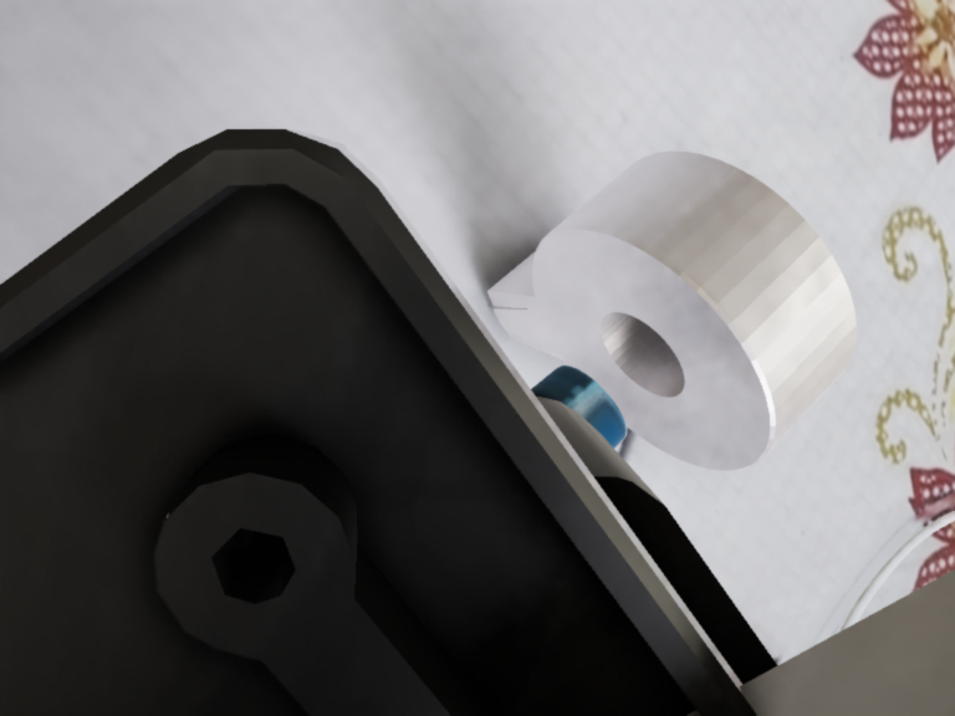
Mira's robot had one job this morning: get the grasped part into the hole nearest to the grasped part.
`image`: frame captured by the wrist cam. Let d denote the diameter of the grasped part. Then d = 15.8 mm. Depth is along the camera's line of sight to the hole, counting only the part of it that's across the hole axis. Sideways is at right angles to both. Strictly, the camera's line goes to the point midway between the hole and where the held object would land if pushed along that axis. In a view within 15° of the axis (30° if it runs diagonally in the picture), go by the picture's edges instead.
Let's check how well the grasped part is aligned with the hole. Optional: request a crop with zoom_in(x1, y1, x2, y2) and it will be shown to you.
zoom_in(550, 280, 780, 510)
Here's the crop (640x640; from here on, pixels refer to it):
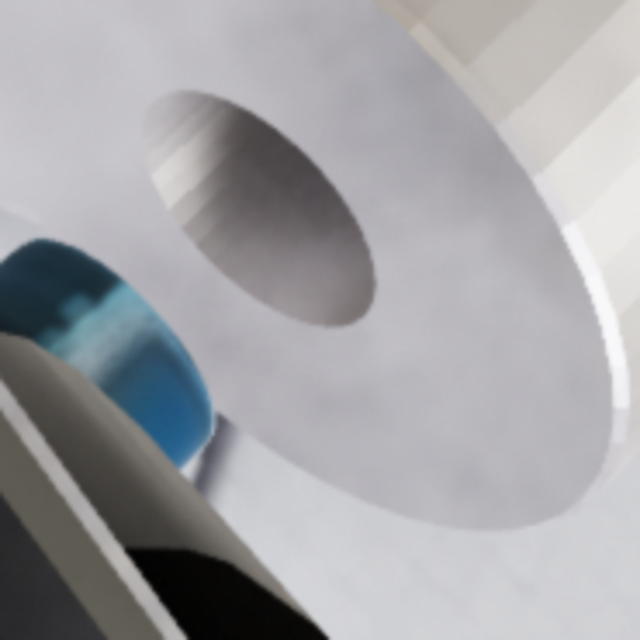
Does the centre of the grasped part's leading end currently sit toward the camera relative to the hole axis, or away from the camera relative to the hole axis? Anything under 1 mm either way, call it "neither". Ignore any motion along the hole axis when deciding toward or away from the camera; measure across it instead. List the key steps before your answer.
Leading end at (114, 343), hole at (255, 210)
Gap along the axis ≈ 13.7 mm
Pushed straight in, it lands at (276, 191)
Its miss has a component of 28.4 px toward the camera
Scale that way ≈ 8.52 px/mm
Offset = 28.4 / 8.52 = 3.3 mm
Final answer: Toward
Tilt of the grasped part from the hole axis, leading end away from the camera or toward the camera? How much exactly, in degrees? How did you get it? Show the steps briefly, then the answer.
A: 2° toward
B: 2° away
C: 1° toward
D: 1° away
If it were straight, the grasped part would be seen about 66° from end-on
It's seen about 68° from end-on
Its rear end leans 68 - 66 = 2° away from the camera, so its leading end points toward the camera
Final answer: A
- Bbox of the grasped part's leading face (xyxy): [15, 235, 218, 447]
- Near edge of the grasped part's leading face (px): (154, 305)
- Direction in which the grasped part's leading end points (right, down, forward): [0.72, -0.61, 0.33]
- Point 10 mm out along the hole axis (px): (140, 319)
